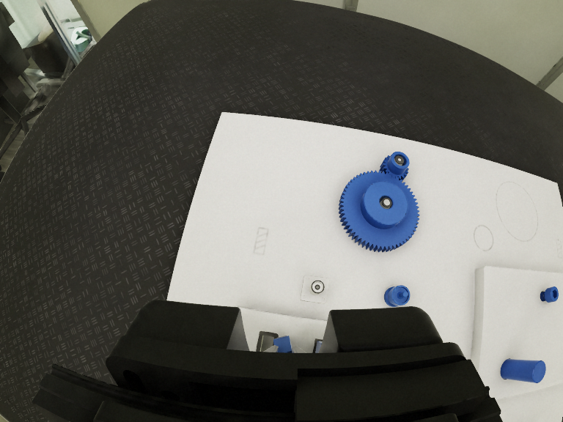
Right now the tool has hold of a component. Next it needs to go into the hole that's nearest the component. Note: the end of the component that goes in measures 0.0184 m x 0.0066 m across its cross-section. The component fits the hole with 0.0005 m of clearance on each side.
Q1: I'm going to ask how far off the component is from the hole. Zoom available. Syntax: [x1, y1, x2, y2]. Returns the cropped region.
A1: [250, 290, 350, 390]
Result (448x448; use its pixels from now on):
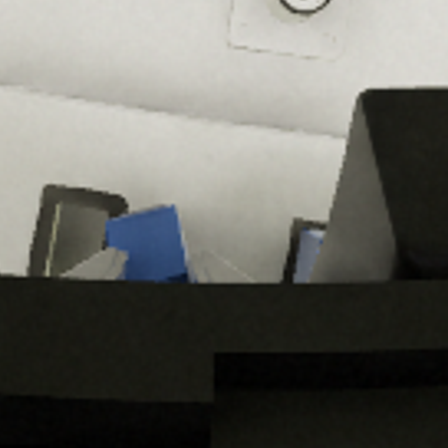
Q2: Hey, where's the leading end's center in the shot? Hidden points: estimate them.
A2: [158, 269]
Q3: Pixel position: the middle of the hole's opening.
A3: [71, 271]
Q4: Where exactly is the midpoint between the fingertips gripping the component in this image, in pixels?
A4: [154, 275]
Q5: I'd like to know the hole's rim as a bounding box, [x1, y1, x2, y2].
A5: [34, 201, 109, 341]
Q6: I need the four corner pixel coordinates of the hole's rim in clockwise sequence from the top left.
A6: [56, 201], [109, 210], [87, 341], [34, 331]
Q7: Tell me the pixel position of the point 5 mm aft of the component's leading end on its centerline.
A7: [159, 277]
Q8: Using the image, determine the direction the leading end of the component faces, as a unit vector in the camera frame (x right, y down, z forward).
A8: [0.01, 0.25, 0.97]
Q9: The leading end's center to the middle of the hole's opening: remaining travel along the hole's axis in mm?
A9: Can't tell exactly when looking along the axis: about 0 to 9 mm. A side view would help.
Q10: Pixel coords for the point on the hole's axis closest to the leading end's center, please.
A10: [71, 272]
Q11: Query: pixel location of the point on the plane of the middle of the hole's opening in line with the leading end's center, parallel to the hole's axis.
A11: [158, 268]
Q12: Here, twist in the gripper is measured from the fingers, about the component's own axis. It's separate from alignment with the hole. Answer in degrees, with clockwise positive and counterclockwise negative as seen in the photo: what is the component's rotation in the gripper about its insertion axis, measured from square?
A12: -15°
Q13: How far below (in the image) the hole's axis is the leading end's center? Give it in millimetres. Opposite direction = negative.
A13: -1
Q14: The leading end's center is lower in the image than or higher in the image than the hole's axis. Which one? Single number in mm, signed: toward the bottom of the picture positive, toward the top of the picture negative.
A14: -1
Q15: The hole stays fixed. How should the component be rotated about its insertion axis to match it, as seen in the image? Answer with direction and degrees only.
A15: clockwise 23 degrees
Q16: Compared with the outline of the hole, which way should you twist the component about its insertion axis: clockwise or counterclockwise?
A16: Twist it clockwise.
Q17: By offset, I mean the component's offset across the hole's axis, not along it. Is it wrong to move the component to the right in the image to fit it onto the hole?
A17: Yes
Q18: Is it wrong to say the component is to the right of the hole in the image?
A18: No
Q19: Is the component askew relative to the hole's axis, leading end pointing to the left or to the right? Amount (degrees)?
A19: 0 degrees
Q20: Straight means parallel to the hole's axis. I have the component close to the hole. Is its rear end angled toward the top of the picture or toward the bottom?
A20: Bottom
